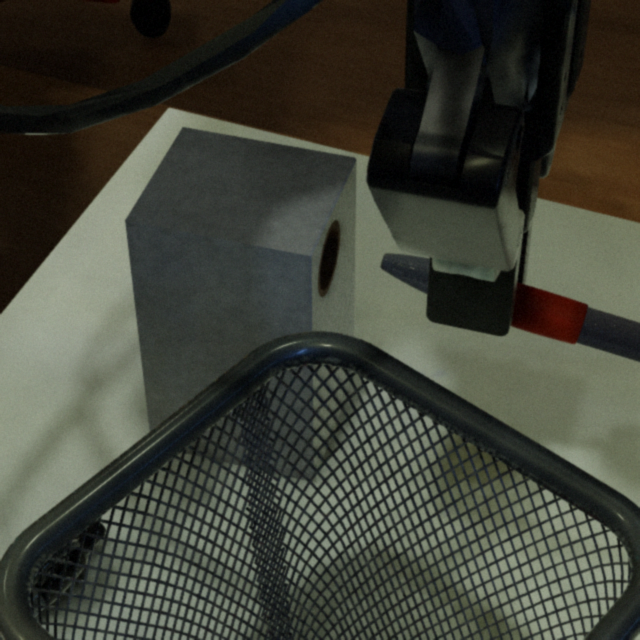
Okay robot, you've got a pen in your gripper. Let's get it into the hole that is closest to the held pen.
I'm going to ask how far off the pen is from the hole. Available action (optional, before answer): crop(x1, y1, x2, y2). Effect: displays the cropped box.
crop(320, 190, 500, 370)
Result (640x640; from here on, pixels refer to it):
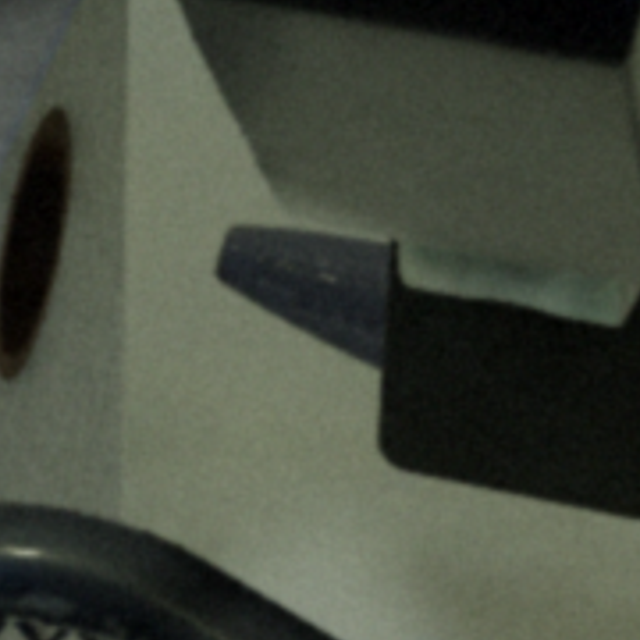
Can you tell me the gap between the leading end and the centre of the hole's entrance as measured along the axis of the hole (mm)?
12.9
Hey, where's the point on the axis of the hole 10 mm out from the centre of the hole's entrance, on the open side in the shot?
(164, 269)
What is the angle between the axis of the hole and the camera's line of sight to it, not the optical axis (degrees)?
77.6
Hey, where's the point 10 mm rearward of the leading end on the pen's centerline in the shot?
(350, 292)
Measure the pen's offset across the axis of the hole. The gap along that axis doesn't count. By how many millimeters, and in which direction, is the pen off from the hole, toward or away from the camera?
5.6 mm away from the camera
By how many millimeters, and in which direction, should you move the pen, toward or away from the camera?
5.6 mm toward the camera
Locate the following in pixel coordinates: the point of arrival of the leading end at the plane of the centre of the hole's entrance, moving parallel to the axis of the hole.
(54, 218)
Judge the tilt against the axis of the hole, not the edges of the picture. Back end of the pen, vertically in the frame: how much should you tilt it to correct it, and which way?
6.7°, up
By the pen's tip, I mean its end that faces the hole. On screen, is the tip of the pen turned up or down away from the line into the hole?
up
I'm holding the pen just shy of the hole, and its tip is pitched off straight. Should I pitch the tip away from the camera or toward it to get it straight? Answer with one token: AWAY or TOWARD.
AWAY
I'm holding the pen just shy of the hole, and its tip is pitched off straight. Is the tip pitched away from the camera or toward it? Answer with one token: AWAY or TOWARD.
TOWARD
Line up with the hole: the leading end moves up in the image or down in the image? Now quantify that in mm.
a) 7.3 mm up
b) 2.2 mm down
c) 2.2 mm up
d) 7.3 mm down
b
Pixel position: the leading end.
(222, 251)
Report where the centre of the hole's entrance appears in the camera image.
(32, 244)
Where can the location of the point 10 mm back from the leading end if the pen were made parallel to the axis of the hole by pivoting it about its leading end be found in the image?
(353, 276)
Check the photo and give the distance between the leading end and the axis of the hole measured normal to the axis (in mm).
6.0
